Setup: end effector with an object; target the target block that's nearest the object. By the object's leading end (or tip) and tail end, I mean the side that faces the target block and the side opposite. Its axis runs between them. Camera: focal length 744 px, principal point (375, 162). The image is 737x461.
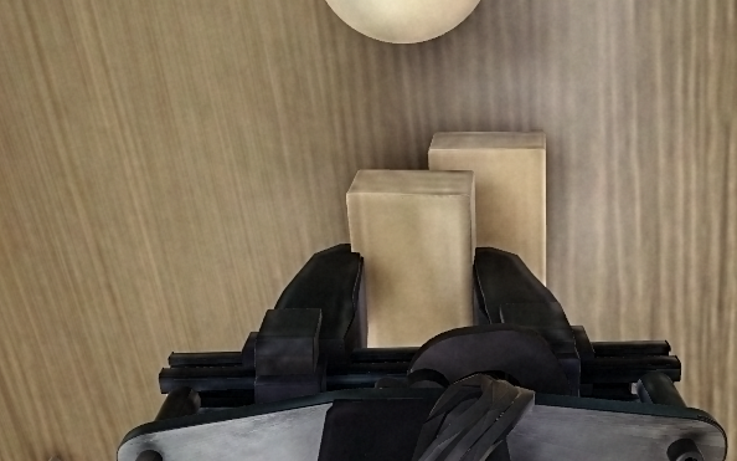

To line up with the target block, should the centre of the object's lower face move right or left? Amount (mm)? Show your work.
Leading end at (421, 273), target block at (490, 305)
Gap along the axis ≈ 6.2 mm
Pushed straight on, it lands at (424, 262)
Its miss has a component of 73.1 px left
Scale that way ≈ 3.7 px/mm
Offset = 73.1 / 3.7 = 19.8 mm
So: 19.8 mm right

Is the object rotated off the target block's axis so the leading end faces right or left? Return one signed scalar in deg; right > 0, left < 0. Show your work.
Leading end at (421, 273)
10 mm back along its center line: (416, 294)
If it were straight, that would be at (415, 293)
The difference has a component of 0.5 px right
At about 3.98 px/mm, that's 0.5 / 3.98 = 0.1 mm
Its tail end leans asin(0.1 / 10) = 1° that way, so its leading end points left
So: -1

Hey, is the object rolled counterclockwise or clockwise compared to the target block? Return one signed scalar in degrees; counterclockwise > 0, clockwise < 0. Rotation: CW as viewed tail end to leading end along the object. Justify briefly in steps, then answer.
Across its leading end, its midline runs from (366, 272) to (476, 275)
Matched to the target block, that would run from (366, 272) to (476, 274)
So it's rolled about 1° clockwise
So: -1

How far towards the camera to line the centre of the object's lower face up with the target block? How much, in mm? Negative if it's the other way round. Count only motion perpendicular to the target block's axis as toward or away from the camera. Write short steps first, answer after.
Leading end at (421, 273), target block at (490, 305)
Gap along the axis ≈ 6.2 mm
Pushed straight on, it lands at (424, 262)
Its miss has a component of 29.4 px closer to the camera
Scale that way ≈ 3.19 px/mm
Offset = 29.4 / 3.19 = 9.2 mm
So: -9.2

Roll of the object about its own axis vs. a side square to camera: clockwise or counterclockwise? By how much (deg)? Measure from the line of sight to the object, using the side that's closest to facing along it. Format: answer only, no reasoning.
14° counterclockwise

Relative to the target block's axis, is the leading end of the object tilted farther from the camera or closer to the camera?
closer

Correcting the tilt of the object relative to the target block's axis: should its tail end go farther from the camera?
no

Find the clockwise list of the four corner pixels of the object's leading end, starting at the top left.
(357, 169), (474, 169), (479, 369), (375, 363)

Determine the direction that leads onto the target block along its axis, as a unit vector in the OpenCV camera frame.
[0.19, -0.36, 0.91]

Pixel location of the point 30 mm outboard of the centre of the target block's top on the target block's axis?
(484, 373)

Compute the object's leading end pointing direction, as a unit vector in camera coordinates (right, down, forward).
[0.18, -0.39, 0.90]

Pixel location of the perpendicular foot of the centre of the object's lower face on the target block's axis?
(489, 317)
